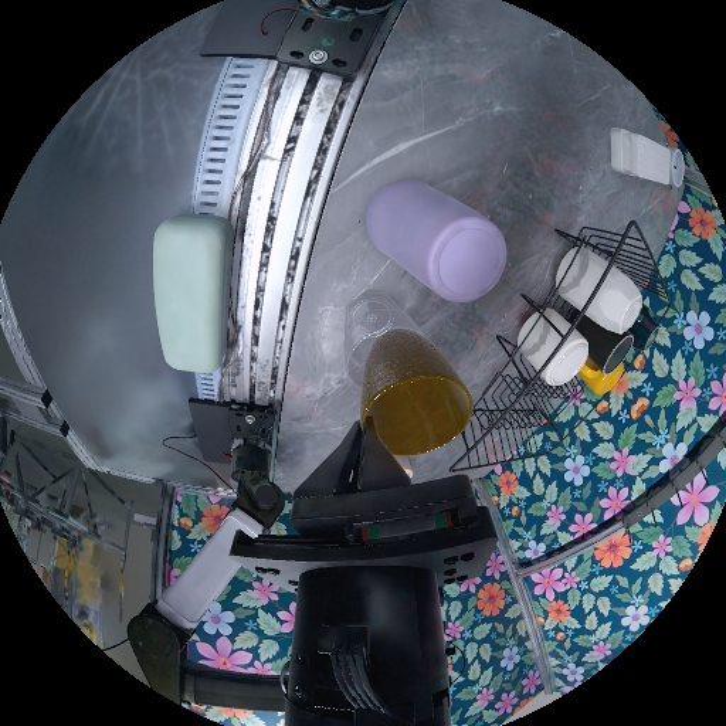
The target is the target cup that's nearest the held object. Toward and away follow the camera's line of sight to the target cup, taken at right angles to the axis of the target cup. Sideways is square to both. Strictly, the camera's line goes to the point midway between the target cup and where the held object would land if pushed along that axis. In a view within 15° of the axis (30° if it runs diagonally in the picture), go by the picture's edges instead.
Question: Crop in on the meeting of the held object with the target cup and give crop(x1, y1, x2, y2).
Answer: crop(260, 190, 520, 450)
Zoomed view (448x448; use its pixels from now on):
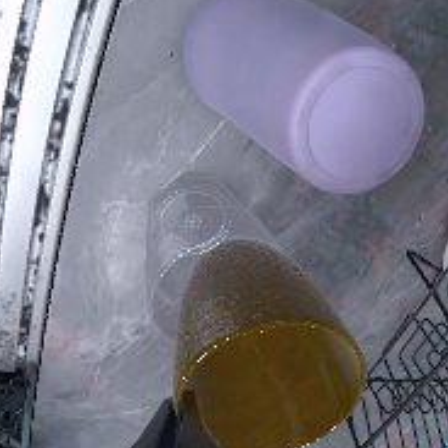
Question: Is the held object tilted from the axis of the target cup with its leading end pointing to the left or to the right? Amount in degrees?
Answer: 4 degrees right
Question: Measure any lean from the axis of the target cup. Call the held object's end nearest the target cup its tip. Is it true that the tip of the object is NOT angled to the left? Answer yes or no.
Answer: yes
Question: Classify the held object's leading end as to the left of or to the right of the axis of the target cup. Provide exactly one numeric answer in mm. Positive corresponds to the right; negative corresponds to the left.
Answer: 10.9
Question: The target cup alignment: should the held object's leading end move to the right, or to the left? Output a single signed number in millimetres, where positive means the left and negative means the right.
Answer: 10.9
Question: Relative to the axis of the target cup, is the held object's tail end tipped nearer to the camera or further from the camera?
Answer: nearer
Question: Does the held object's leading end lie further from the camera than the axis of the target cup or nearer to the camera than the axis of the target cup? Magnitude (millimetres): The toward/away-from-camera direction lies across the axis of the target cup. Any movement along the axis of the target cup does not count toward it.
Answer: 18.7 mm nearer
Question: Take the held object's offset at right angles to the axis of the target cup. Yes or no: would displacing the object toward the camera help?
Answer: No
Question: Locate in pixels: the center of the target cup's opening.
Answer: [223, 299]
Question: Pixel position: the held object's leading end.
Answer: [238, 281]
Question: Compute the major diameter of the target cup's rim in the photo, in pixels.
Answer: 142
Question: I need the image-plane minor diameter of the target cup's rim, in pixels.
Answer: 102
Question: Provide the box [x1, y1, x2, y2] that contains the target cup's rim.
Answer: [153, 240, 290, 349]
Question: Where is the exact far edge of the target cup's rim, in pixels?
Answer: [242, 342]
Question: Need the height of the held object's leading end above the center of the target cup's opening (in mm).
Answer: 10.6
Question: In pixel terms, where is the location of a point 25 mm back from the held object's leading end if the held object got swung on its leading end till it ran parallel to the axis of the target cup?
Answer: [253, 315]
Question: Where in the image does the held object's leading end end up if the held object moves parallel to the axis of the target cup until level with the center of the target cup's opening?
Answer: [233, 268]
